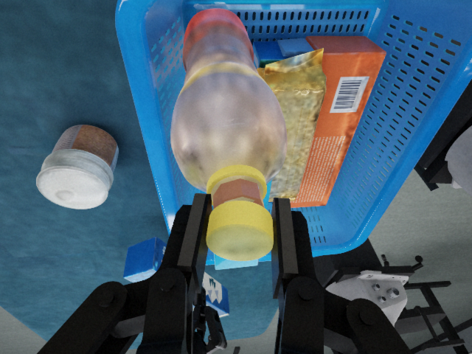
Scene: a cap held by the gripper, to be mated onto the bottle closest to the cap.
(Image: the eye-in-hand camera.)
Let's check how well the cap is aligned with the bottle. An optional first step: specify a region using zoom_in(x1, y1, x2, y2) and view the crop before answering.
zoom_in(210, 170, 310, 270)
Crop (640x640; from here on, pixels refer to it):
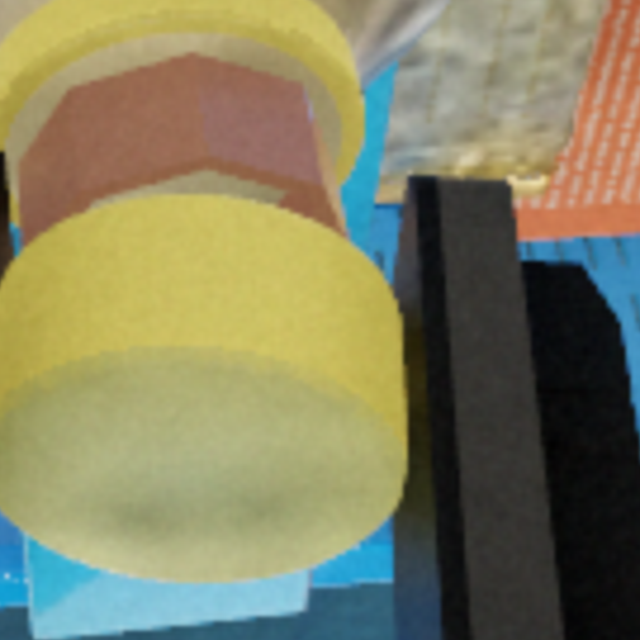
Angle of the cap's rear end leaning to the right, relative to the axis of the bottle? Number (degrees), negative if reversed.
-8
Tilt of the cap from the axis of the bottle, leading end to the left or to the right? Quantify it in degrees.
right, 8 deg
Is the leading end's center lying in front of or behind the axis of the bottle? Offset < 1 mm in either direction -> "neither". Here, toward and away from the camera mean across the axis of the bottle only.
behind
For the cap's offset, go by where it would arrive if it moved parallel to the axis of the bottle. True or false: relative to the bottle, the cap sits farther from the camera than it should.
True
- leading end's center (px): (196, 316)
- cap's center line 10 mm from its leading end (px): (191, 435)
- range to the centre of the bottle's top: 13.1 cm
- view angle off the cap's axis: 54 deg
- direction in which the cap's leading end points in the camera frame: [0.05, -0.70, 0.71]
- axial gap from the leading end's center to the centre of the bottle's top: 0.28 cm
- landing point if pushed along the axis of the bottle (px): (192, 285)
